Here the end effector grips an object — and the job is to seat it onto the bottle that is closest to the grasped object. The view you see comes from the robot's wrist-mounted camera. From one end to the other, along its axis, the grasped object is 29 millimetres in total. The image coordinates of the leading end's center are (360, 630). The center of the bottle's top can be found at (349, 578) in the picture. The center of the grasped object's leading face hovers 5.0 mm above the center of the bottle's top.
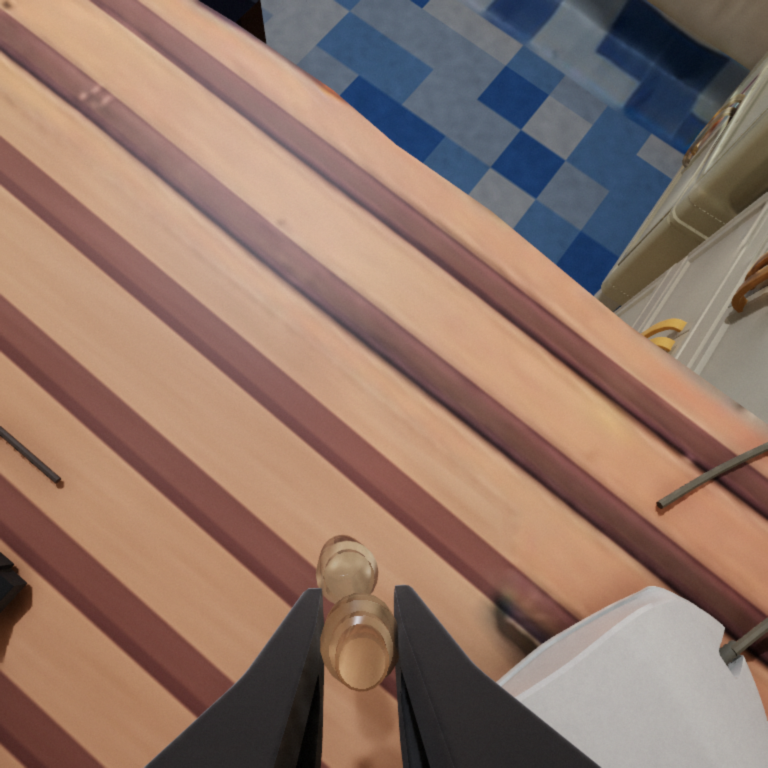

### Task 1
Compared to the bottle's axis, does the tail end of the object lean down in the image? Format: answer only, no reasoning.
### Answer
No
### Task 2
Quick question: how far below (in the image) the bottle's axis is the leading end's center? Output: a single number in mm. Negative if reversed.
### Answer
9
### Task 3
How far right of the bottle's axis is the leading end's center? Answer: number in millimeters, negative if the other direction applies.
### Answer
2
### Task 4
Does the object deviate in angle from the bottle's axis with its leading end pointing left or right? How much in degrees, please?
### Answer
Right, 2°
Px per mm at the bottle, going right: 4.9
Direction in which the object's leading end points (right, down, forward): [-0.05, 0.26, 0.96]
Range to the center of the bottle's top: 12.4 cm
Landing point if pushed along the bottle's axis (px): (358, 626)
